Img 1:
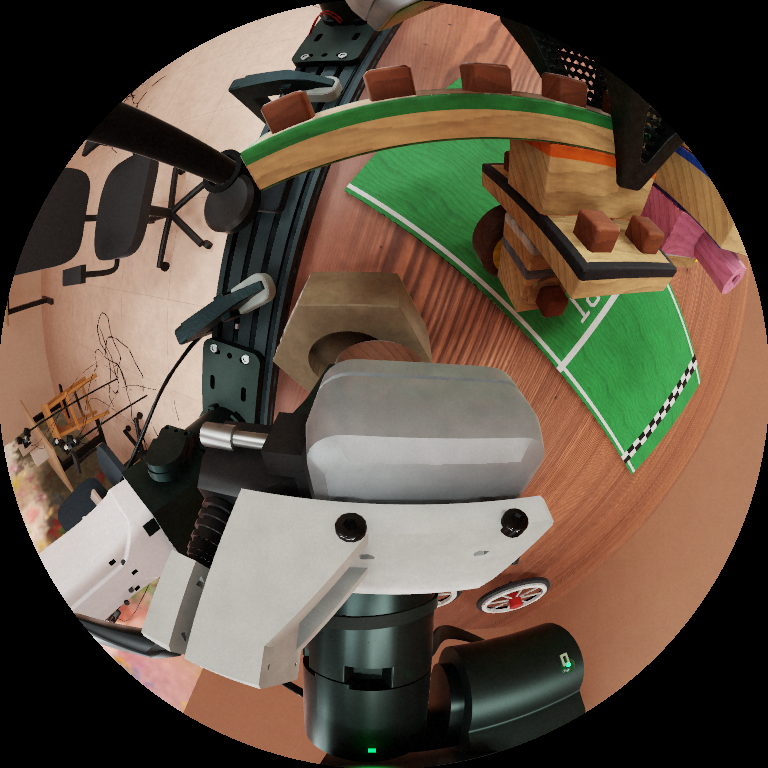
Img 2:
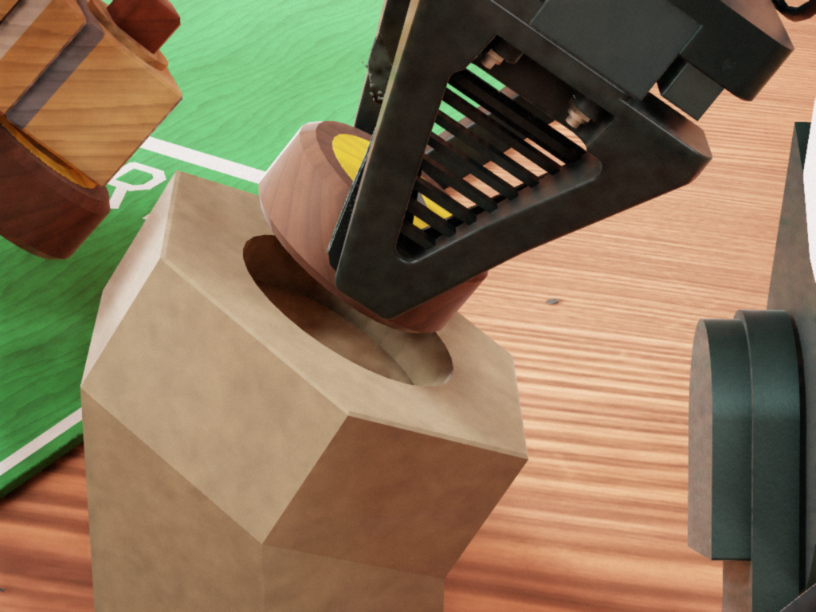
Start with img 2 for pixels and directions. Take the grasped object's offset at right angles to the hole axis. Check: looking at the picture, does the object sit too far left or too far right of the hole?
Too far left

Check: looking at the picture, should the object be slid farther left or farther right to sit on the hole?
Farther right

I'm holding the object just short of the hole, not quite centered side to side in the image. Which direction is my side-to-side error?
Leftward.

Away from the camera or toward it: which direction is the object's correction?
Toward the camera.

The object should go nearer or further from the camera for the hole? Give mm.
Nearer, 16.5 mm.

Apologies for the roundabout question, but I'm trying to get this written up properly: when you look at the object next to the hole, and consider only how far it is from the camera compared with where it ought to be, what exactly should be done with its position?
Move it closer to the camera

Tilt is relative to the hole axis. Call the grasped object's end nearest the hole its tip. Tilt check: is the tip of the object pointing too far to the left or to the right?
left
